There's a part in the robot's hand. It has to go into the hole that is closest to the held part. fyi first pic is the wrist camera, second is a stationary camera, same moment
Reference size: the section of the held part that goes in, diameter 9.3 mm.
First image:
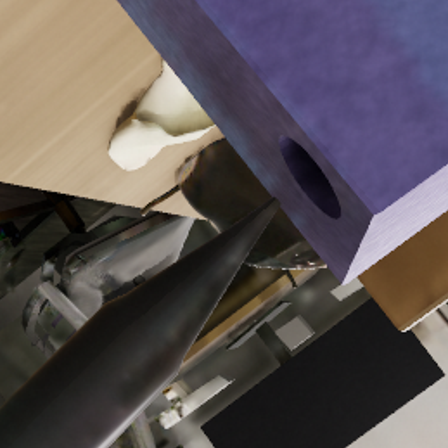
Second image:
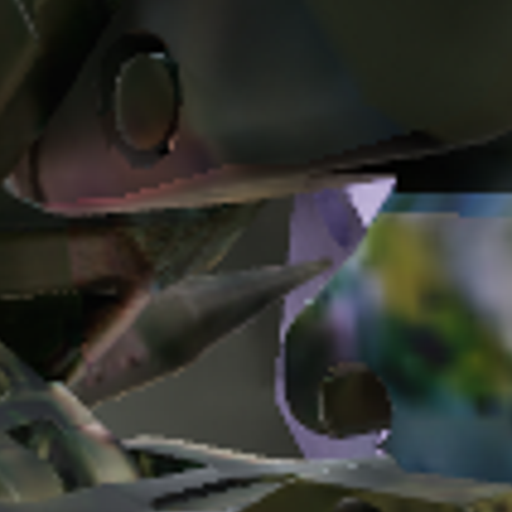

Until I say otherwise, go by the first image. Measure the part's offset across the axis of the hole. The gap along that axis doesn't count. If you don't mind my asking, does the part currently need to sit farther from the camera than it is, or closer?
closer
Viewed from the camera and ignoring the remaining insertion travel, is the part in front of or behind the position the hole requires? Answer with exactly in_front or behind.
behind
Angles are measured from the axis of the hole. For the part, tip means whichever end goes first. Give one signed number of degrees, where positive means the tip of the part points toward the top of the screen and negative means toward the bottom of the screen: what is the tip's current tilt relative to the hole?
10
